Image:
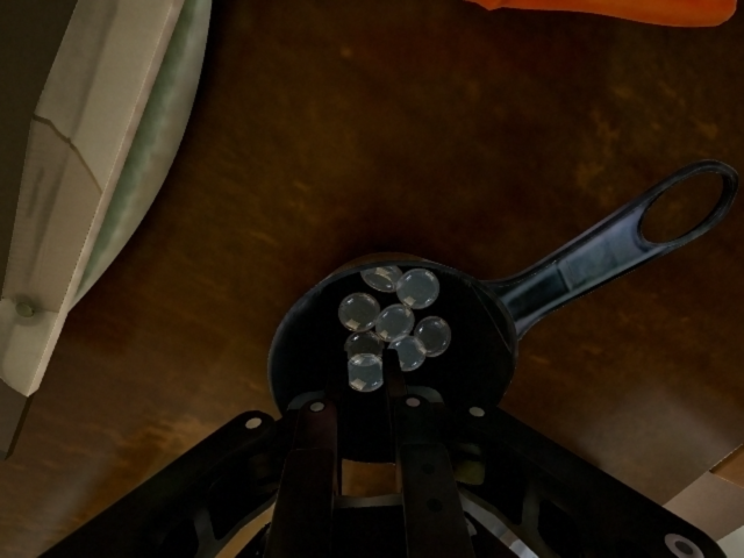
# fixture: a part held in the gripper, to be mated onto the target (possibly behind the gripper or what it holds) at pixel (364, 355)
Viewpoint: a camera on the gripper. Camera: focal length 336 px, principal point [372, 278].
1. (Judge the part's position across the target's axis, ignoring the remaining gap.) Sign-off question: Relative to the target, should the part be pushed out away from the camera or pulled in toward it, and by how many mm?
In toward the camera, 4.8 mm
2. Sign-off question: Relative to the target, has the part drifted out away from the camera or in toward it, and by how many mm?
Out away from the camera, 4.8 mm
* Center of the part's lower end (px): [365, 367]
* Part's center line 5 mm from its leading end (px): [365, 374]
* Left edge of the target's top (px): [352, 355]
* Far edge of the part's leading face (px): [366, 383]
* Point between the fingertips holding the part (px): [365, 370]
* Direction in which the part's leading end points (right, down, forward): [-0.03, -0.36, 0.93]
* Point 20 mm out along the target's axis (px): [366, 384]
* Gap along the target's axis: 3.0 mm
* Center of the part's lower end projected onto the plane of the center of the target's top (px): [365, 363]
